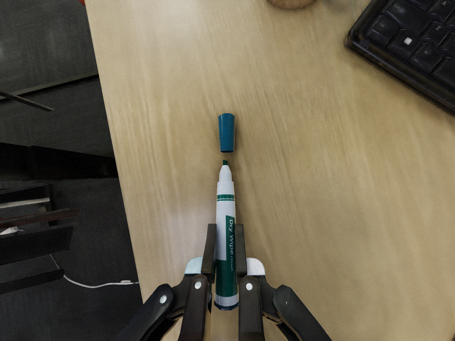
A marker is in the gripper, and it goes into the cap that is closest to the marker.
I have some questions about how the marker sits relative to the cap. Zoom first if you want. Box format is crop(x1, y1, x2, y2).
crop(170, 110, 270, 210)
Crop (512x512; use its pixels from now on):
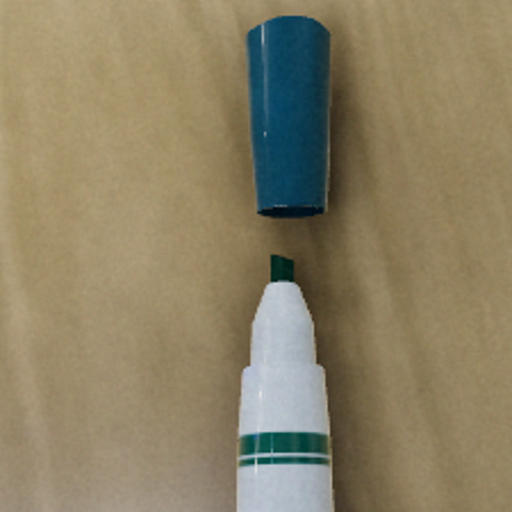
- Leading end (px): (279, 252)
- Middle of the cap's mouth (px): (291, 212)
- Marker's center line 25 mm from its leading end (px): (280, 373)
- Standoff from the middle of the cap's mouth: 7.4 mm
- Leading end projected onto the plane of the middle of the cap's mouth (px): (278, 216)
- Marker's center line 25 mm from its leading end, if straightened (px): (282, 376)

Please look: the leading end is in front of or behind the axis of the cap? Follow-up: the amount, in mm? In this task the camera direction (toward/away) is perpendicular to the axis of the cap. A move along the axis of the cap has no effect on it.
Unclear from this view: probably between 4.0 mm in front and 7.0 mm behind. I'd look again from closer, or from another side.

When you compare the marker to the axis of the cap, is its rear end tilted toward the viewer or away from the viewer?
Toward

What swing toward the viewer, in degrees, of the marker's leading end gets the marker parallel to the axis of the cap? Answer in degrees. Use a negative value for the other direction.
+14.6

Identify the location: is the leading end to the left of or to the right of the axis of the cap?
Left

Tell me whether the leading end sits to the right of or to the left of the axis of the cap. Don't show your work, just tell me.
Left
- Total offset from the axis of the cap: 5.5 mm
